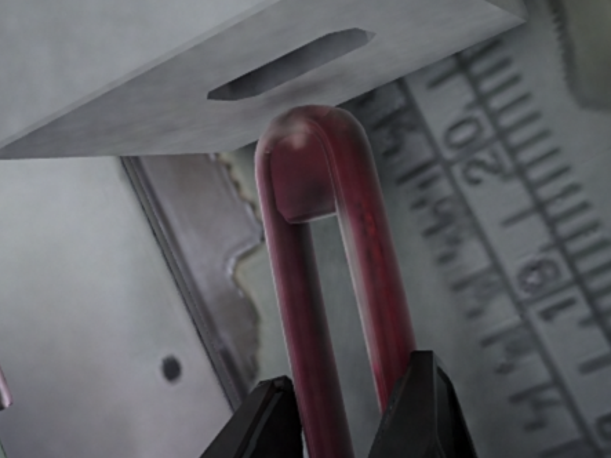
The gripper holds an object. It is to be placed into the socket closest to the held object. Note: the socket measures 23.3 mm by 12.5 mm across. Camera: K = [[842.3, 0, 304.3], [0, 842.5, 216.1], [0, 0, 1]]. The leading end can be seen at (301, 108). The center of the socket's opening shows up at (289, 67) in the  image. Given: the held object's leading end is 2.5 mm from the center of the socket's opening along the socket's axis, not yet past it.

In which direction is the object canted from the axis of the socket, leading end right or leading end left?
Right

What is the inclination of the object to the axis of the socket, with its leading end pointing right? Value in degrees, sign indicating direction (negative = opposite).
7

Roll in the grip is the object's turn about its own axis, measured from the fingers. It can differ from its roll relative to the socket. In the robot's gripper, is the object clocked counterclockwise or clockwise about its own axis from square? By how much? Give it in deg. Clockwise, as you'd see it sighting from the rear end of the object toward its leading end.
Counterclockwise, 6°

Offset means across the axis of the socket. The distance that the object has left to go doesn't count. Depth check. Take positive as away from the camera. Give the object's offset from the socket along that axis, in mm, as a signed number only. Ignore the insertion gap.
+16.3

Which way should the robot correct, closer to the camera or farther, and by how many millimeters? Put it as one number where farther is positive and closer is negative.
-16.3 mm

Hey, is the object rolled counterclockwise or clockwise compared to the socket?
Counterclockwise

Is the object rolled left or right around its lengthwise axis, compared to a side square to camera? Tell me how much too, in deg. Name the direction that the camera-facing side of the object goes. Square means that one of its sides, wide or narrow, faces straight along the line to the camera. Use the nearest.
Left, 35°
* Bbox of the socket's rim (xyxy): [206, 28, 376, 100]
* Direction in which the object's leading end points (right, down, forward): [-0.19, -0.98, 0.07]
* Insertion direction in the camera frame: [-0.31, -0.95, 0.07]
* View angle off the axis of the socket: 76°
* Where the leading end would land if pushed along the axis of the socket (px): (296, 93)
